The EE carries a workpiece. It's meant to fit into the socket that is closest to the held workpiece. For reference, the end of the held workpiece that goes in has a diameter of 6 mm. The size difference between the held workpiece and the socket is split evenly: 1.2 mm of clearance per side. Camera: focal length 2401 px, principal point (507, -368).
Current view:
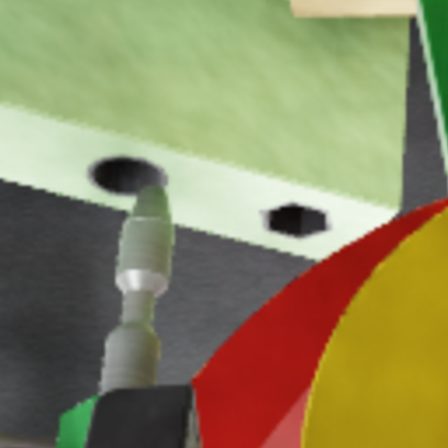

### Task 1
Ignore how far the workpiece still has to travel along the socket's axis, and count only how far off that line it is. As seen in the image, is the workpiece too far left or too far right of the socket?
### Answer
Too far right

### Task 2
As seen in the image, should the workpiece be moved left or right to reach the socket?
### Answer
Left

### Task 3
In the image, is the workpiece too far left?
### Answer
No
